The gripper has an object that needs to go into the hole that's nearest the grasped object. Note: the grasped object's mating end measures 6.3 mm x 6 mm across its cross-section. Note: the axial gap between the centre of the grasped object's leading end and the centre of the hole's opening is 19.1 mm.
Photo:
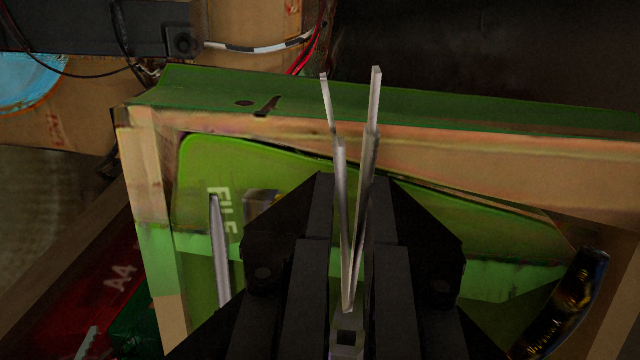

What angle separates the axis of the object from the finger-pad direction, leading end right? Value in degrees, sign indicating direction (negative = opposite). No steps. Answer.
2

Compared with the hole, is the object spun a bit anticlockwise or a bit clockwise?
anticlockwise

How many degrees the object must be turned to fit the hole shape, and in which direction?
10° clockwise

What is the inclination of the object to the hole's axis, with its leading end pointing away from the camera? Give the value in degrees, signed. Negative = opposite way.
8

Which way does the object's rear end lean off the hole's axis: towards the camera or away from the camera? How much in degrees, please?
8° towards

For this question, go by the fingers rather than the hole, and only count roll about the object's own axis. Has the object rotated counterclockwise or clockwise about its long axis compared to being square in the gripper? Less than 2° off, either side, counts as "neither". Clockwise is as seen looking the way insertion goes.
Counterclockwise

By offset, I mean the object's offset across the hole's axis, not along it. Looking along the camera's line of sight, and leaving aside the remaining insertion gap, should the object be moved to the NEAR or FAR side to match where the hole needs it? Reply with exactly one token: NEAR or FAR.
FAR

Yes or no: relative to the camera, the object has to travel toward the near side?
No

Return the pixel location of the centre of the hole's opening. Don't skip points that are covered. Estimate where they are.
(345, 337)

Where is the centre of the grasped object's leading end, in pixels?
(346, 306)

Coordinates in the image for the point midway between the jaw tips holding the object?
(349, 211)

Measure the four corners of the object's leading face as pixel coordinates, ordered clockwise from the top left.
(341, 300), (350, 300), (352, 312), (342, 312)

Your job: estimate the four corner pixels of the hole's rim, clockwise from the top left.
(337, 328), (356, 331), (355, 346), (334, 343)

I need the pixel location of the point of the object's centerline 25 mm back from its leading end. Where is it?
(348, 263)

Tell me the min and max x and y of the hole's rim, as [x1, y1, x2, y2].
[334, 328, 356, 346]

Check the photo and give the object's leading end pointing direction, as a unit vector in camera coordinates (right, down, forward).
[0.00, 0.82, 0.57]

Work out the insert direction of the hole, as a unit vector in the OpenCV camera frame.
[0.00, 0.89, 0.45]

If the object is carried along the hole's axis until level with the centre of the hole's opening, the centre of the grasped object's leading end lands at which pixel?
(345, 340)
